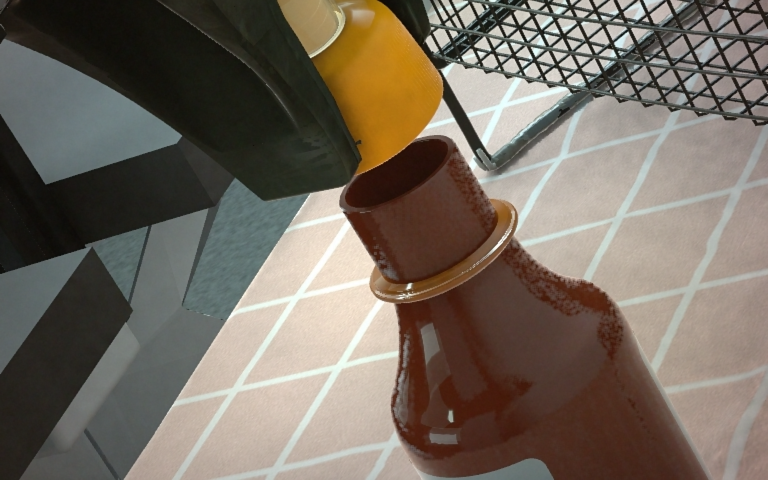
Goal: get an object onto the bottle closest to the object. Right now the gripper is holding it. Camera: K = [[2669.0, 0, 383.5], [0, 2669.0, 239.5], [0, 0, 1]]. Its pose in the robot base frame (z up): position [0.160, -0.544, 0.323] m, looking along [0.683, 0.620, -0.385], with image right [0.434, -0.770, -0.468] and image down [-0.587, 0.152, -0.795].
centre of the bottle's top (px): (396, 172)
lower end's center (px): (367, 123)
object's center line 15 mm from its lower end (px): (328, 63)
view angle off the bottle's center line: 68.4°
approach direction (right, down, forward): [0.47, 0.80, 0.39]
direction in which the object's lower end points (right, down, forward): [0.48, 0.71, 0.52]
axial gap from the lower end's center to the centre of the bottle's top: 11.2 mm
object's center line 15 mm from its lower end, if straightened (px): (329, 56)
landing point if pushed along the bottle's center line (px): (396, 171)
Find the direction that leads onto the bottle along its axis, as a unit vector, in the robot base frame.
[0.00, 0.00, -1.00]
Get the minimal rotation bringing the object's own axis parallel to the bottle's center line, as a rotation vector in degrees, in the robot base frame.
[-4, 9, 0]
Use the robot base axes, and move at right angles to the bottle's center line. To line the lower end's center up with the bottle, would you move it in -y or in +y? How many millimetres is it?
0.3 mm -y
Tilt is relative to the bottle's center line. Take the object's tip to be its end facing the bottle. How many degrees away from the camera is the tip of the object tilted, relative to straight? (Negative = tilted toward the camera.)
9.0°
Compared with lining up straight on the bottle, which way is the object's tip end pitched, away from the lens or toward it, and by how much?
Away from the lens, 9.0°
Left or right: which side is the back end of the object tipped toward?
Left
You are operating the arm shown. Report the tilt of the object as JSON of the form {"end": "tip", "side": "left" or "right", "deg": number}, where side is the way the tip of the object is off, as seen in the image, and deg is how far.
{"end": "tip", "side": "right", "deg": 2.8}
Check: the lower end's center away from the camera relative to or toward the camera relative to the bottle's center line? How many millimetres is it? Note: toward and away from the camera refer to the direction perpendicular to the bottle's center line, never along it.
0.5 mm away
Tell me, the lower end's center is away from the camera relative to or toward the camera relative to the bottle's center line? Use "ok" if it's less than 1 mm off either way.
ok
